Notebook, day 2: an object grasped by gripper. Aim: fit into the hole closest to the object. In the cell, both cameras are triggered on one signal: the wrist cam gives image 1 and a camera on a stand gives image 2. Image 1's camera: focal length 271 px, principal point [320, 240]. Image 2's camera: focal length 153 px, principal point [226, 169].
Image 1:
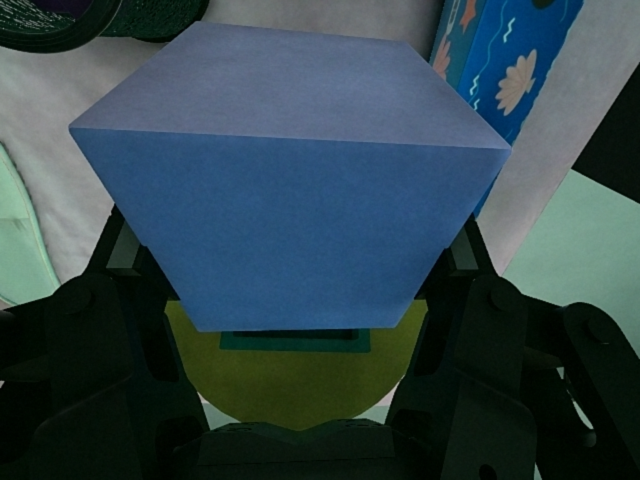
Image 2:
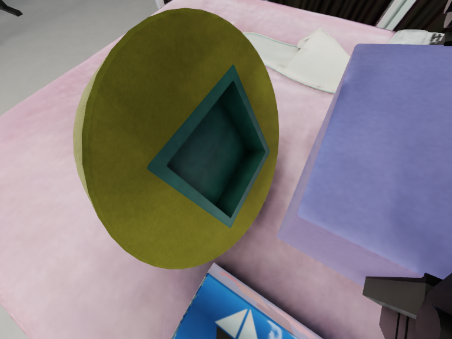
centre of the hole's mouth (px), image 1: [299, 275]
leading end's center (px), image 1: [299, 251]
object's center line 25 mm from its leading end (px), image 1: [298, 208]
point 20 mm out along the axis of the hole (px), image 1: [298, 264]
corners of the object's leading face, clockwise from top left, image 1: [233, 198], [365, 199], [394, 329], [197, 333]
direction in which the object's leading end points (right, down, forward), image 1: [-0.04, 0.66, 0.75]
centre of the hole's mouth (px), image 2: [231, 156]
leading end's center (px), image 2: [304, 165]
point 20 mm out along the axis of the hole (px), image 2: [255, 160]
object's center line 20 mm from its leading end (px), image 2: [352, 179]
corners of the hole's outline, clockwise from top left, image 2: [233, 79], [265, 152], [230, 218], [165, 165]
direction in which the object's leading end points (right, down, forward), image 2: [-0.85, -0.33, 0.41]
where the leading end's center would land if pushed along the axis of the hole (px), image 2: [229, 154]
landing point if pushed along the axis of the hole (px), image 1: [300, 281]
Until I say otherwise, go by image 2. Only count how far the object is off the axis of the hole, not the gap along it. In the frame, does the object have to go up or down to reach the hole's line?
It has to go down in the frame.
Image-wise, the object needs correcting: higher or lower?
Lower
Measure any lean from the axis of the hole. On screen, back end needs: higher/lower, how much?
Higher, 9°
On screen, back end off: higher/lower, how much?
Lower, 9°
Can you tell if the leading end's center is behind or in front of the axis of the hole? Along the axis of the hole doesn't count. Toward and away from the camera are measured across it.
in front
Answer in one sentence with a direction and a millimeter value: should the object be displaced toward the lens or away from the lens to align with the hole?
It should be displaced 3.6 mm away from the lens.
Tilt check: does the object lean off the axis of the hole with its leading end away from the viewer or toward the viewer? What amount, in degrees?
15° toward
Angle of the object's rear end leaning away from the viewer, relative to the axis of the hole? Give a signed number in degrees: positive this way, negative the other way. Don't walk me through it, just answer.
15
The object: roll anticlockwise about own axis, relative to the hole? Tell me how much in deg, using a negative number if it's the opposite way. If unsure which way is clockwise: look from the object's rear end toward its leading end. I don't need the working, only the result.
3
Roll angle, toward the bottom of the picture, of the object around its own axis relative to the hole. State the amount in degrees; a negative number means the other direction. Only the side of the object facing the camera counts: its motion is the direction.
3
